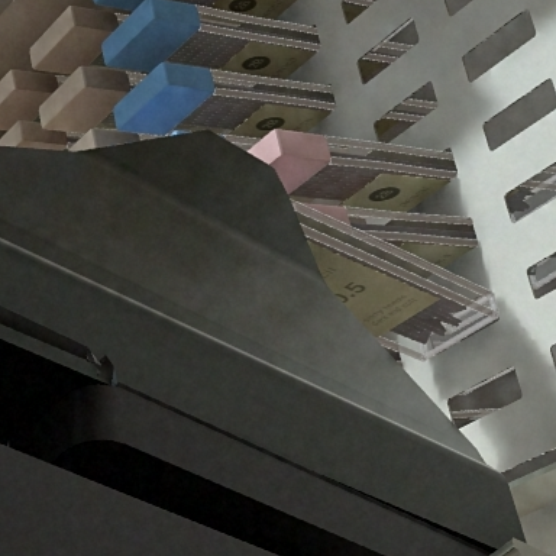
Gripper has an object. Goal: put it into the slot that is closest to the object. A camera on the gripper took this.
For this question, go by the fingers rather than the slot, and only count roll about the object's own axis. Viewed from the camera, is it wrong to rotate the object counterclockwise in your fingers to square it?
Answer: No
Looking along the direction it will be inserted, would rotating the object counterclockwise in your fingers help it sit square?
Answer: Yes
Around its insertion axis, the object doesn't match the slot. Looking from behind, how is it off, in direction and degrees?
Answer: Counter-clockwise by 6.4°
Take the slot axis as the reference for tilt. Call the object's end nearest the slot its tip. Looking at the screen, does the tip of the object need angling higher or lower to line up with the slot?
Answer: Higher
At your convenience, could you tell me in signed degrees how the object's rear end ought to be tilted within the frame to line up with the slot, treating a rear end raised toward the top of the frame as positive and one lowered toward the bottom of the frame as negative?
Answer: -14.7°
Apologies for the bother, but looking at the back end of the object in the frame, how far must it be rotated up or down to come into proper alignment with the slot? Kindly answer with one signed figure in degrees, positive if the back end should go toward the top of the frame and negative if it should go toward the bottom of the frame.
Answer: -14.7°
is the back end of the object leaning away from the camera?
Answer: no
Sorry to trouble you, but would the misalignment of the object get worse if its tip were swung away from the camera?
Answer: Yes
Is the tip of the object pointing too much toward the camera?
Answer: No
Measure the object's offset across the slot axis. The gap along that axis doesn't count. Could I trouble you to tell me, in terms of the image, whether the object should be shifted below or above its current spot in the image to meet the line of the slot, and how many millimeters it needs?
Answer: Above, 0.8 mm
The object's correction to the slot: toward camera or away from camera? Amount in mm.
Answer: Away from camera, 2.3 mm.
